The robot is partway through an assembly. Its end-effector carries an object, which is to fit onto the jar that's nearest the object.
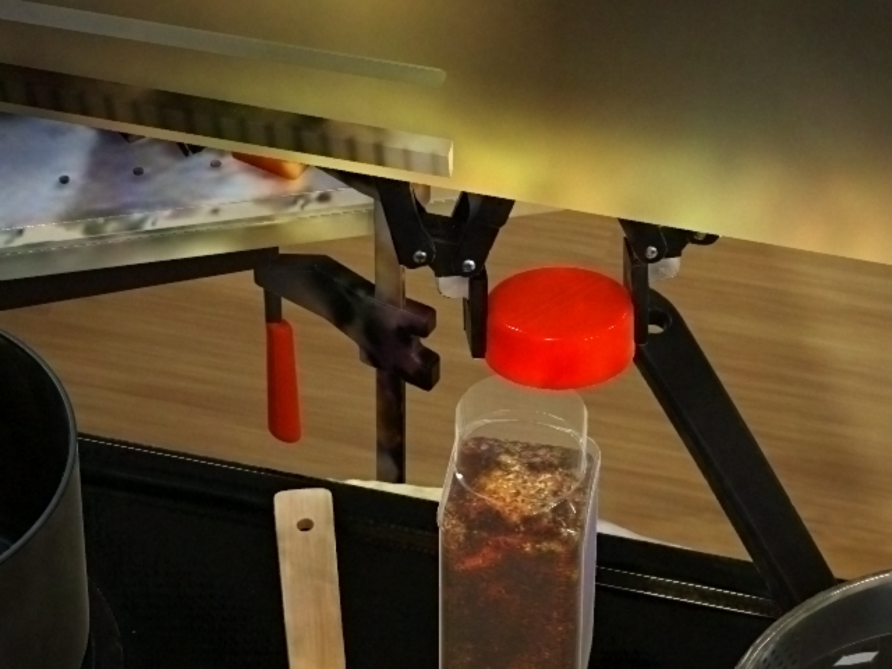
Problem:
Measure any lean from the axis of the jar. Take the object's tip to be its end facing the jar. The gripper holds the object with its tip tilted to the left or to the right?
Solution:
The tip is tilted to the right.
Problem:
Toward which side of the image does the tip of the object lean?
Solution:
Right
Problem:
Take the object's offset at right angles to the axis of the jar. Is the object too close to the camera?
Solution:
No.
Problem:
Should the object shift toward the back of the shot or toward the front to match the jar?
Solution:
Toward the front
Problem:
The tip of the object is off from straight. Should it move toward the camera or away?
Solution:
away
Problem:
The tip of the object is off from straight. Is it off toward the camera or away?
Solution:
toward
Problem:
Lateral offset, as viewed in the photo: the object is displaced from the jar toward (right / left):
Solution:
Right
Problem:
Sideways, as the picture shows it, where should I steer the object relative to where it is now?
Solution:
Further left
